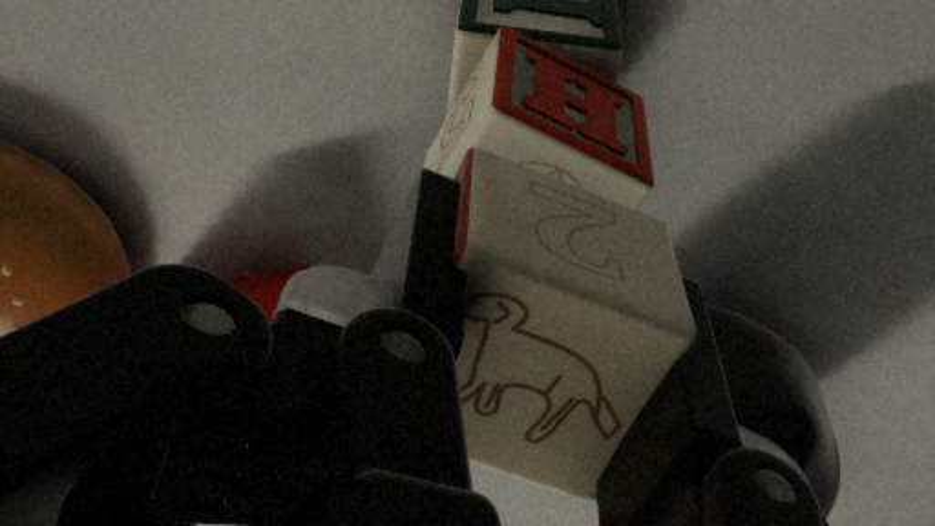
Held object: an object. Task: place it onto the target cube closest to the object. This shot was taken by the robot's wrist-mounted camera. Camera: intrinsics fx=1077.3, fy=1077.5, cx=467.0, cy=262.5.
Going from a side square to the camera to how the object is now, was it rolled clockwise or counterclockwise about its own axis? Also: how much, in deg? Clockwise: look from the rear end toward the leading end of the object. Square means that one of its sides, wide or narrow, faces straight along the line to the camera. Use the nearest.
clockwise, 27°
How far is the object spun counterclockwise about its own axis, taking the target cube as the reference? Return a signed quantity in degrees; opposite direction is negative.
5
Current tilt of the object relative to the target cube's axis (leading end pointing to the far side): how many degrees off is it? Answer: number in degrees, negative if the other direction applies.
7
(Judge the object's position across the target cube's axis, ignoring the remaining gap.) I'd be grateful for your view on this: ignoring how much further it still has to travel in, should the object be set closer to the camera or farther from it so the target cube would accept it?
farther
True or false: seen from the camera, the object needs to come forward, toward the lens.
False
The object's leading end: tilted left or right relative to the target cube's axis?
left
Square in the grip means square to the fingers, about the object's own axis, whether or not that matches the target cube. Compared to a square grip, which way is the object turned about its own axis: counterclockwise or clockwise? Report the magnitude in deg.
counterclockwise, 1°
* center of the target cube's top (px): x=528, y=217
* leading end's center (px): x=527, y=264
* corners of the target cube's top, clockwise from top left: x=492, y=103, x=658, y=186, x=559, y=317, x=404, y=247
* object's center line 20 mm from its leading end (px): x=532, y=338
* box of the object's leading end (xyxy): [394, 140, 668, 375]
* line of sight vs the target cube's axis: 34°
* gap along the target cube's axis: 0.018 m
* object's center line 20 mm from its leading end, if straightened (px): x=524, y=354
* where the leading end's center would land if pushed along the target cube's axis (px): x=530, y=200
